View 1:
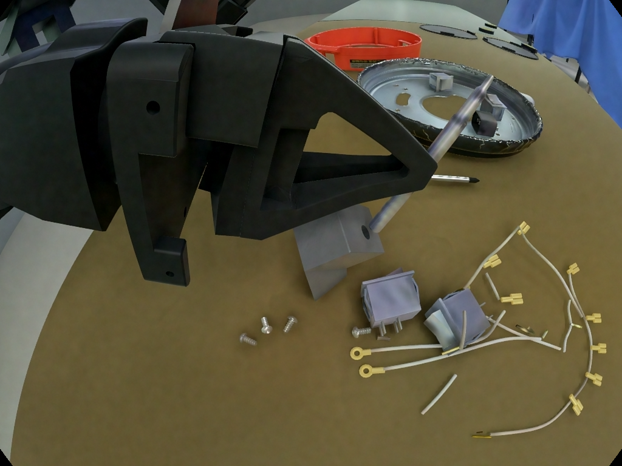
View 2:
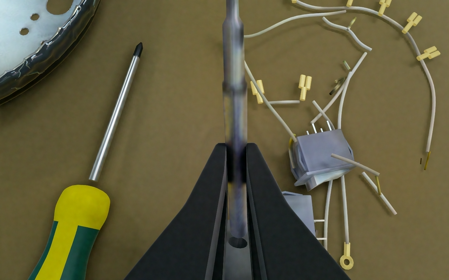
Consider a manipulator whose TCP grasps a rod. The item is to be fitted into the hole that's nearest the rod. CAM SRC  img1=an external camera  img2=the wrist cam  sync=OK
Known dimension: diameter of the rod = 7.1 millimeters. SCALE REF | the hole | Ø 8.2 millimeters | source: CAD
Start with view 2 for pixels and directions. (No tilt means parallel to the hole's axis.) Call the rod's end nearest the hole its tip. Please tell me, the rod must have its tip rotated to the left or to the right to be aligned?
To the left.

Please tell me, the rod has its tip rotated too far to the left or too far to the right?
Too far to the right.

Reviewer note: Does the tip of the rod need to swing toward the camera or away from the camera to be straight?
The tip needs to swing 23.3° toward the camera.
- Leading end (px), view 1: [373, 228]
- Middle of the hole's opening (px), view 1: [365, 232]
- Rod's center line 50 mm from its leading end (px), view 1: [435, 152]
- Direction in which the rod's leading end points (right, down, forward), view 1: [-0.44, 0.65, 0.62]
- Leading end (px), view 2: [238, 232]
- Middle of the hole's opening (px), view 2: [237, 242]
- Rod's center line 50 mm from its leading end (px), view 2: [236, 136]
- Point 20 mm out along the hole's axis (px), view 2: [245, 199]
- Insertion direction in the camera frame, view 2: [-0.14, 0.95, 0.27]
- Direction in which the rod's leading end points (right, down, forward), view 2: [0.05, 0.79, 0.61]
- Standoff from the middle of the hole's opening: 4.7 mm
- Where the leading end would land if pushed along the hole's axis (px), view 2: [237, 241]
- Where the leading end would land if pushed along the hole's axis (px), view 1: [365, 232]

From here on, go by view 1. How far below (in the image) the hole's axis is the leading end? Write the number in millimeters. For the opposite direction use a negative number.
-0.1
